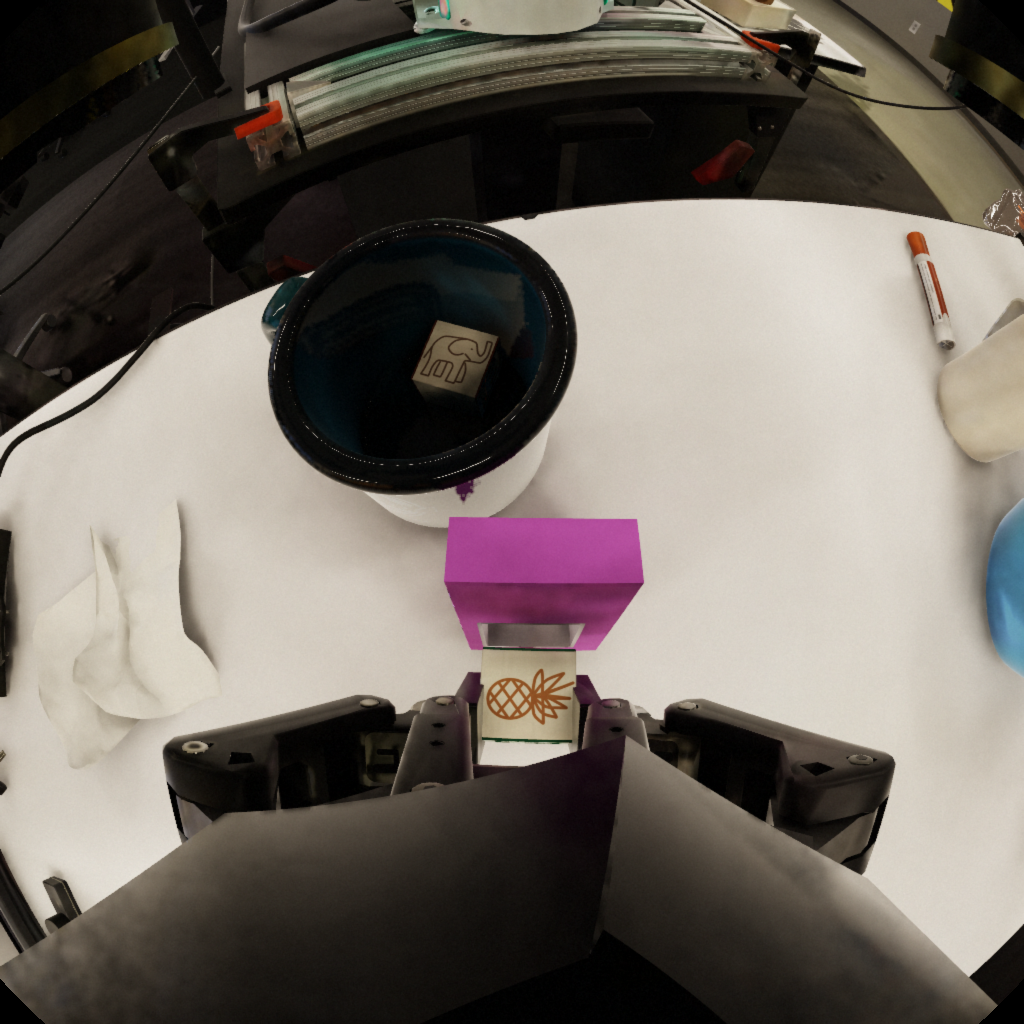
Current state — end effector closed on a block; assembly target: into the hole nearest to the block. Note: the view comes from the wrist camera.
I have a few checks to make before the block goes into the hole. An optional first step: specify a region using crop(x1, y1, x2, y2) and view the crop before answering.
crop(430, 560, 640, 770)
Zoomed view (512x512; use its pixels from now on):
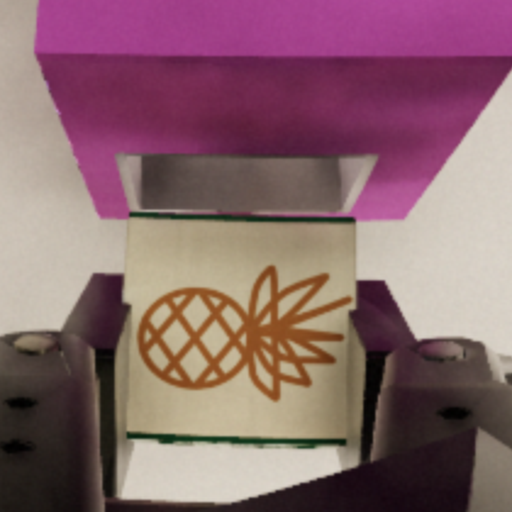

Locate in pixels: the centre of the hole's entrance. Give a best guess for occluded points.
x=243, y=186

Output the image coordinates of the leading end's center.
x=243, y=237

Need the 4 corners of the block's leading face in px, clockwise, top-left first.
x=127, y=210, x=357, y=216, x=341, y=257, x=147, y=252

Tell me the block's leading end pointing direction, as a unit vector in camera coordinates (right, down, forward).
[0.04, -0.88, 0.48]

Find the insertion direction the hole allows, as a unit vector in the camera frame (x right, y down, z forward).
[0.02, -0.87, 0.48]

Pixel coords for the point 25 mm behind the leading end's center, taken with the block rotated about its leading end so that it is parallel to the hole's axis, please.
x=242, y=413

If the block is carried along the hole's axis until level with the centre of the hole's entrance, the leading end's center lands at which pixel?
x=243, y=166

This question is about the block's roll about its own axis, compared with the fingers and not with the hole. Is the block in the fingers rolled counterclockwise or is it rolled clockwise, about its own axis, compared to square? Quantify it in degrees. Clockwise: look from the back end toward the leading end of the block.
Counterclockwise, 1°

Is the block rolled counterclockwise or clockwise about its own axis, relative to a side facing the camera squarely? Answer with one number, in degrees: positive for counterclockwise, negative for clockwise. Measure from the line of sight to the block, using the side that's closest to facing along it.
1

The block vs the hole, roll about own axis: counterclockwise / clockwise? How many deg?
Counterclockwise, 2°

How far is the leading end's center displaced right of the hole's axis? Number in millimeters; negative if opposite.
0.0

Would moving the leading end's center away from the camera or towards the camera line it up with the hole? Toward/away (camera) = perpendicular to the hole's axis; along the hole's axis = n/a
Away

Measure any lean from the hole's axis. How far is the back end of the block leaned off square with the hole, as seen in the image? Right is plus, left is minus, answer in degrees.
-2°

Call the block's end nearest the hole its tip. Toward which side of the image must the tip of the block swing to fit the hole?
Left

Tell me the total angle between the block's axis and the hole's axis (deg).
2°
